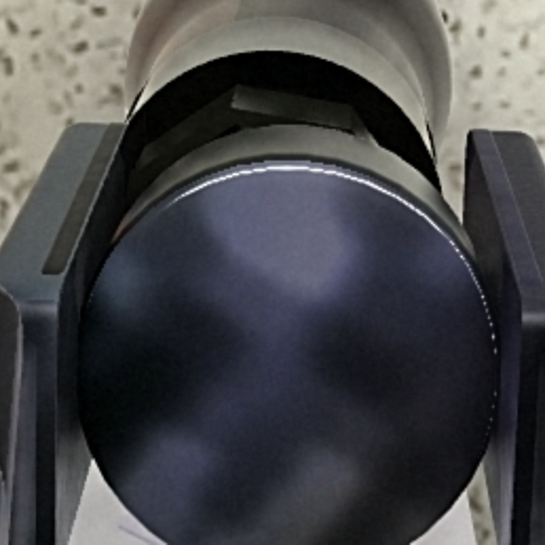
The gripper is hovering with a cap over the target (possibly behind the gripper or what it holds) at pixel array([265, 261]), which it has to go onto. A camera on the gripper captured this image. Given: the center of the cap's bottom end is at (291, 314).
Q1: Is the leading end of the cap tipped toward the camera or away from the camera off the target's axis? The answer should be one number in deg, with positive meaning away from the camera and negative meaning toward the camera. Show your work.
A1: Leading end at (291, 314)
10 mm back along its center line: (288, 360)
If it were straight, that would be at (288, 367)
The difference has a component of 6.5 px toward the camera
At about 12.72 px/mm, that's 6.5 / 12.72 = 0.5 mm
Its rear end leans asin(0.5 / 10) = 3° that way, so its leading end points away from the camera
Answer: 3
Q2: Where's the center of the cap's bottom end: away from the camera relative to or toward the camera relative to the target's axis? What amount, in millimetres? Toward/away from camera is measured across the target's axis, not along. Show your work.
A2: Leading end at (291, 314), target at (265, 261)
Gap along the axis ≈ 2.9 mm
Pushed straight on, it lands at (292, 301)
Its miss has a component of 37.2 px away from the camera
Scale that way ≈ 11.37 px/mm
Offset = 37.2 / 11.37 = 3.3 mm
Answer: away, 3.3 mm
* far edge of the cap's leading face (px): (272, 506)
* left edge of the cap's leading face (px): (98, 295)
